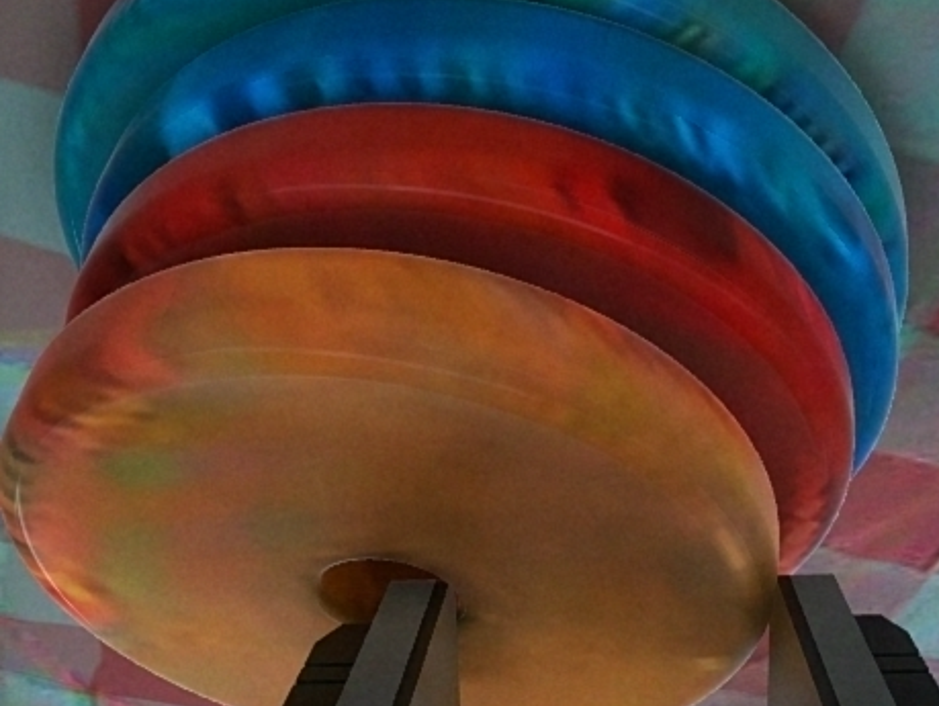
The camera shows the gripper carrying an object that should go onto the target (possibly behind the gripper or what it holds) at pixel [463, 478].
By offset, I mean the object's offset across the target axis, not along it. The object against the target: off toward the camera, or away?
toward the camera

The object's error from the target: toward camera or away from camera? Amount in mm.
Toward camera, 4 mm.

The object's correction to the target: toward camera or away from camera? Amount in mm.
Away from camera, 4 mm.

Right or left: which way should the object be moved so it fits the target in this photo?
right

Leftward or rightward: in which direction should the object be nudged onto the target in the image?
Rightward
